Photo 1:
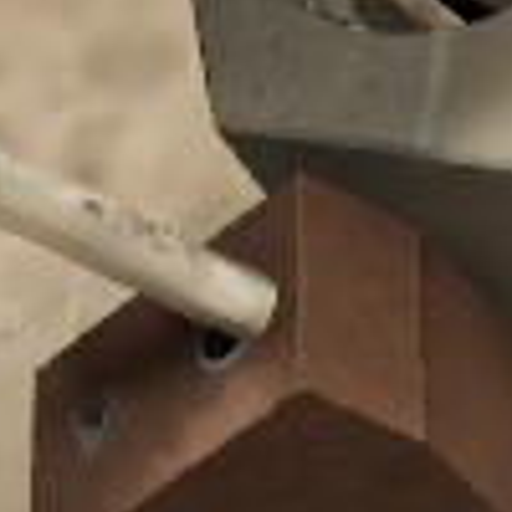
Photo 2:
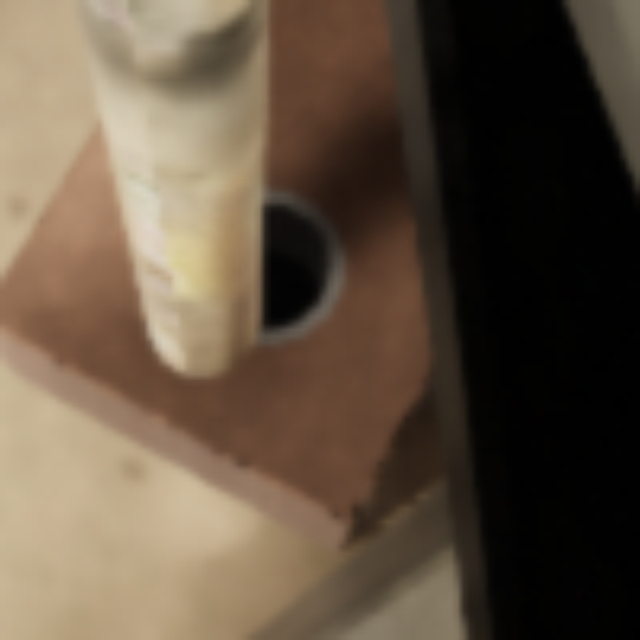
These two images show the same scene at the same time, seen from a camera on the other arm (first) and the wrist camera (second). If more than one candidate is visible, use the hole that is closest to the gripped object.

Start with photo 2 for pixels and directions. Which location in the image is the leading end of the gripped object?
[204, 322]

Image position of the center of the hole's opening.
[263, 265]

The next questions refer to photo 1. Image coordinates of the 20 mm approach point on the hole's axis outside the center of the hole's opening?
[149, 287]

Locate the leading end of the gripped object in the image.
[254, 309]

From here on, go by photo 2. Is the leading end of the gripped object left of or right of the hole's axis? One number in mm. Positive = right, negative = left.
-7

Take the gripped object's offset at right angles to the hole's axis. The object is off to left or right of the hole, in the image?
Left

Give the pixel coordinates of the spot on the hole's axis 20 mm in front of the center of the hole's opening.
[264, 218]

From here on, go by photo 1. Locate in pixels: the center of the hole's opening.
[226, 323]

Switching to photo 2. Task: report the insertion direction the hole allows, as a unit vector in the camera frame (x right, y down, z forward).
[-0.01, 0.42, 0.91]

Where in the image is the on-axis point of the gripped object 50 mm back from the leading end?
[195, 205]

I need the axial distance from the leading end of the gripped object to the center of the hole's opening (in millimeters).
1 mm

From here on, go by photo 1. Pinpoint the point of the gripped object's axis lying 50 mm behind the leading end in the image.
[56, 213]

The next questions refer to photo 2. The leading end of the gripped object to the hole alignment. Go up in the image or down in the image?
up

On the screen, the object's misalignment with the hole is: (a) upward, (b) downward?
(b) downward

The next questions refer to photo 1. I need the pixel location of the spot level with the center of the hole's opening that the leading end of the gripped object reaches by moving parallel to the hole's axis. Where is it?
[258, 311]

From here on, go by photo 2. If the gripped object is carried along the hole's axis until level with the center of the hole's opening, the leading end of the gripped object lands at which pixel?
[204, 324]

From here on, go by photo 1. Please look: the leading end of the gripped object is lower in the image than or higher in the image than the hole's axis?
higher

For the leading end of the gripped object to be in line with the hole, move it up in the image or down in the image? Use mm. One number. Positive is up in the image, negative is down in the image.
-5
